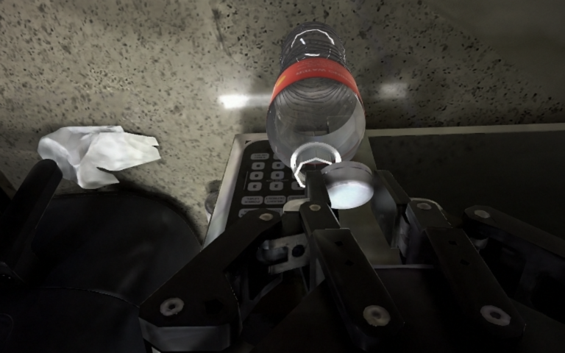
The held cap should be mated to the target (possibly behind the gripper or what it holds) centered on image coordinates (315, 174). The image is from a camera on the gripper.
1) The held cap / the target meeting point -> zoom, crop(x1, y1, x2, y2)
crop(260, 80, 450, 270)
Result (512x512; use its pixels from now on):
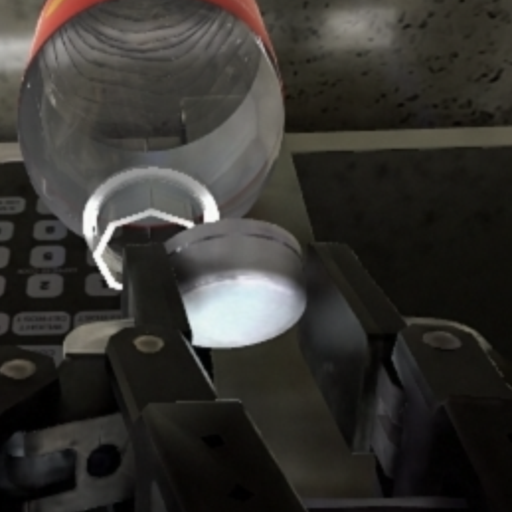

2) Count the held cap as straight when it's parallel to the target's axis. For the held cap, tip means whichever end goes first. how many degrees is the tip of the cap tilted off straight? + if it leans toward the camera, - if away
+17°

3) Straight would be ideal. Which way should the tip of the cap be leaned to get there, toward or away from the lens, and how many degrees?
Away from the lens, 17°

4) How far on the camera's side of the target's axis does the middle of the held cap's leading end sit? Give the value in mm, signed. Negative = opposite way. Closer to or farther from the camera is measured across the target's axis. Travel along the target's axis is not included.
+5

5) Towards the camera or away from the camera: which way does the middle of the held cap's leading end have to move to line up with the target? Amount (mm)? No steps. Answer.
Away, 5 mm

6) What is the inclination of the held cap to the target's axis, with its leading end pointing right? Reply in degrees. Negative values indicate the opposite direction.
-1

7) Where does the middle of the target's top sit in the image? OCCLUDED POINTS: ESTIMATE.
(150, 255)

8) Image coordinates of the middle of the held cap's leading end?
(225, 261)

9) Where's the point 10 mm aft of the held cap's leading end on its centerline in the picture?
(232, 306)

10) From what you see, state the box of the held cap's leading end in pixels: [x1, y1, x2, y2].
[151, 216, 300, 300]

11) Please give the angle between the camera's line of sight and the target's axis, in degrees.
39°

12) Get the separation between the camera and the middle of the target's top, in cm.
18.7 cm

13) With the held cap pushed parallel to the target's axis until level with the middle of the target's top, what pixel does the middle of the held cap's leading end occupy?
(220, 229)
